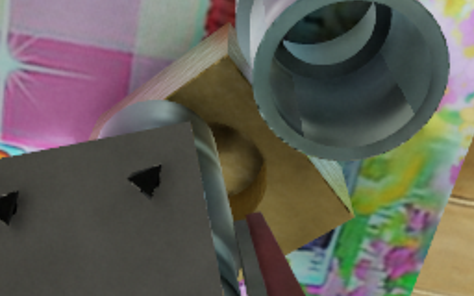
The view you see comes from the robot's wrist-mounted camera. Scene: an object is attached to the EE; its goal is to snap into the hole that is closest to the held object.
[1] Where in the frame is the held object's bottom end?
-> [155, 155]
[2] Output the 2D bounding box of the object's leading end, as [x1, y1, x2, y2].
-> [94, 100, 215, 206]
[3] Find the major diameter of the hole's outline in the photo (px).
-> 124
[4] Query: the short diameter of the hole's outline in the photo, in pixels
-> 108
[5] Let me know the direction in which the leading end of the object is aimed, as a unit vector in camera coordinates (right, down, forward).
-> [0.03, -0.46, 0.89]
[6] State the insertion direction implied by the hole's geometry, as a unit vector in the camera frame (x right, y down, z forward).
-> [0.16, -0.42, 0.89]
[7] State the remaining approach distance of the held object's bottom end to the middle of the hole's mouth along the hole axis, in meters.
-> 0.0031 m
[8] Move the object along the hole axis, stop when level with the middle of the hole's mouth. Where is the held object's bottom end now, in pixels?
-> [156, 151]
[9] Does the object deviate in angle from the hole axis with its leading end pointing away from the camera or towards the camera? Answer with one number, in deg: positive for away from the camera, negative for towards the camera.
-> -1.6
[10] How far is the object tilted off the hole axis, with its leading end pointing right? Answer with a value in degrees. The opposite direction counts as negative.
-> -8.1
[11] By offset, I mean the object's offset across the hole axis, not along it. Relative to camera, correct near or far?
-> Far
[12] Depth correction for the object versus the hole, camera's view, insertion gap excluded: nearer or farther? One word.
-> farther
